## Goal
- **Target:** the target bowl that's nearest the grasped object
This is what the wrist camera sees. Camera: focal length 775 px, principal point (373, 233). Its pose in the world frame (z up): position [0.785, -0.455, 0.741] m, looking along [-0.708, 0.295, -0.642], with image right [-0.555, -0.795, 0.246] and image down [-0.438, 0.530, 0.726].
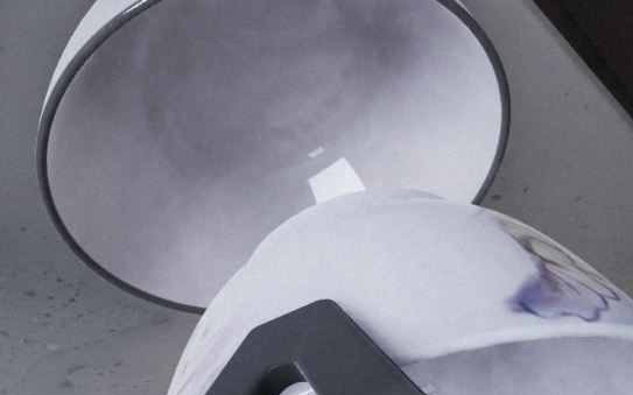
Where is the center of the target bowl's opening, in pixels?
(290, 175)

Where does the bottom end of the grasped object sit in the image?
(360, 272)

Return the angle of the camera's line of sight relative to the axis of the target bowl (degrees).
44°

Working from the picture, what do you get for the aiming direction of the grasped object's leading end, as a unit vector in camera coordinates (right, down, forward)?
[-0.25, -0.73, 0.63]

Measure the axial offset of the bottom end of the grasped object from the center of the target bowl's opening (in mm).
19.0 mm

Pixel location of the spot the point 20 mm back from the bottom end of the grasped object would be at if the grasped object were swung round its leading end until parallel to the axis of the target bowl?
(382, 340)

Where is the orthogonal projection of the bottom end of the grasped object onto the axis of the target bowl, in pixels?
(305, 233)

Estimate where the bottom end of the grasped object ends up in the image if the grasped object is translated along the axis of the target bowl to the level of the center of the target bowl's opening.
(343, 215)

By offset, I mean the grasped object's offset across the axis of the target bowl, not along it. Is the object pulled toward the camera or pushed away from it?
pushed

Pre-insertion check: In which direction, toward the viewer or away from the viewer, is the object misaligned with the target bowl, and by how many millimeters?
Away from the viewer, 18.9 mm

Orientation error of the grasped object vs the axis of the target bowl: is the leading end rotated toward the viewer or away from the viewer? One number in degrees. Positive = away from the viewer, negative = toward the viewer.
-1

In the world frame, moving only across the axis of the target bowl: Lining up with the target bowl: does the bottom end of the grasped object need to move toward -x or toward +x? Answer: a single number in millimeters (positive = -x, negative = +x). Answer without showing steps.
-21.3

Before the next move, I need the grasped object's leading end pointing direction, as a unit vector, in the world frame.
[0.01, -0.01, -1.00]

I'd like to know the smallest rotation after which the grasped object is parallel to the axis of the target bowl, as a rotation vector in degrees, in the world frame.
[0, 1, 0]
